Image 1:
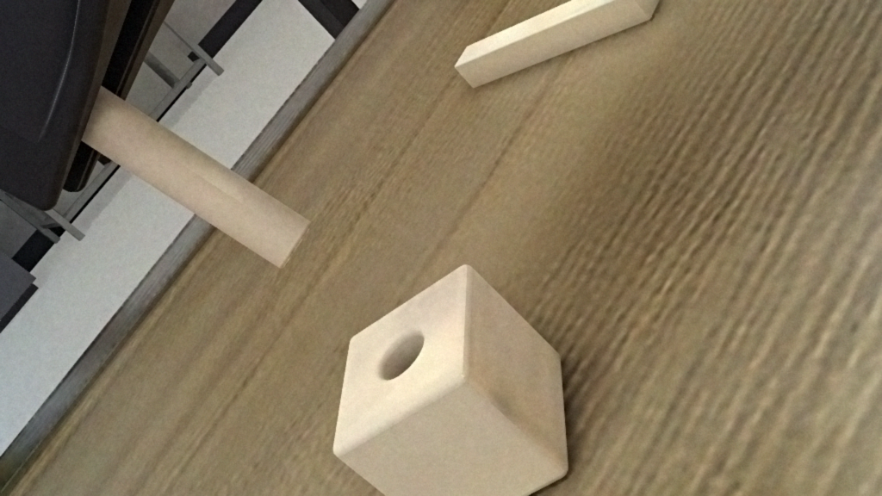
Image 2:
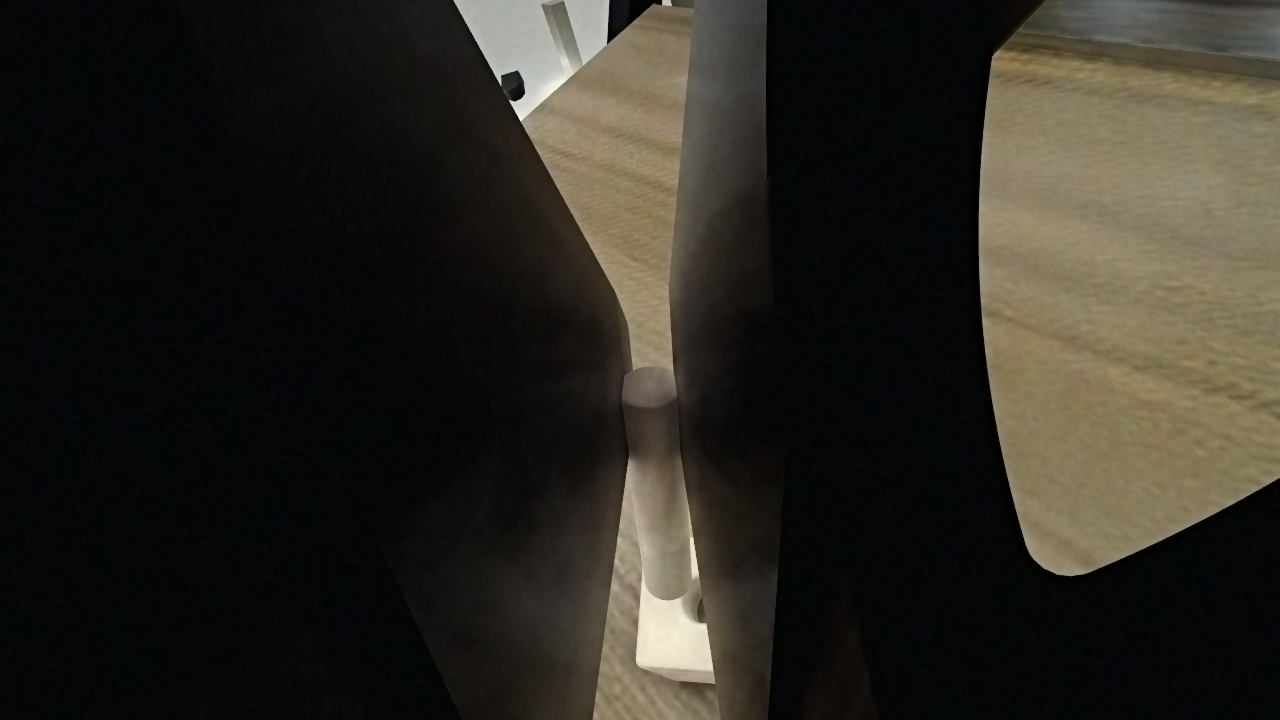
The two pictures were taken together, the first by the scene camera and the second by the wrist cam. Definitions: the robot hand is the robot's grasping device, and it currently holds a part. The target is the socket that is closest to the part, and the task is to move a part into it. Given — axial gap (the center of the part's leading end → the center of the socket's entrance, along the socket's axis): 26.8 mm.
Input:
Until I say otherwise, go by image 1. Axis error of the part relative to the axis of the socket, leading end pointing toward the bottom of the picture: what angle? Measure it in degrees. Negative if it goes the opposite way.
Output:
-9

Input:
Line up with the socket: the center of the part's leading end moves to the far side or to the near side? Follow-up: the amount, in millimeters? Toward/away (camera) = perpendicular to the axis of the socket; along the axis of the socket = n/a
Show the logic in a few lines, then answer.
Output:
Image 1: leading end at [297, 246], socket at [399, 353]
Image 2: leading end at [668, 579], socket at [701, 599]
Let g be the gap along the axis, d the offset away from image 1's camera, and s the offset downward in image 1
s ≈ -1.9 mm
In image 1 it looks 23.5 mm out along the axis: 0.89 g + 0.46 d = 23.5
In image 2 it looks 1.2 mm across the axis (down is positive): -0.93 d - 0.36 s = 1.2
Solving: g = 26.7 mm, d = -0.6 mm
Answer: 0.6 mm to the far side

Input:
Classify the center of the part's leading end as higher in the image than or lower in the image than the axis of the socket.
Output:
Higher

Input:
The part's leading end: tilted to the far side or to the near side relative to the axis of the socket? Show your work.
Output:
If it were straight, the part would be seen about 71° from end-on
It's seen about 91° from end-on
Its rear end leans 91 - 71 = 20° to the far side, so its leading end points to the near side
Answer: Near side
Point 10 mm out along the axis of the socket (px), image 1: [359, 318]
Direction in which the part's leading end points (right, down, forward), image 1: [0.83, 0.55, 0.09]
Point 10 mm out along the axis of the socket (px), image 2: [690, 588]
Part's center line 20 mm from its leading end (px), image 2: [661, 512]
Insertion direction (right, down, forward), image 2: [0.33, 0.53, 0.78]
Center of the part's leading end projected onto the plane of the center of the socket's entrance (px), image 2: [704, 608]
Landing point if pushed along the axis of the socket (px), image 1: [407, 346]

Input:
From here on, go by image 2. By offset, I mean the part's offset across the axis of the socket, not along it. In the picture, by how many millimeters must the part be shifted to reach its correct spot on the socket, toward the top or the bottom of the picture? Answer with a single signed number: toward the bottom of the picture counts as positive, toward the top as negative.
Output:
-1.9 mm

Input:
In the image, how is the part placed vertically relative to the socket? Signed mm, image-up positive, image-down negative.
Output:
-1.9 mm
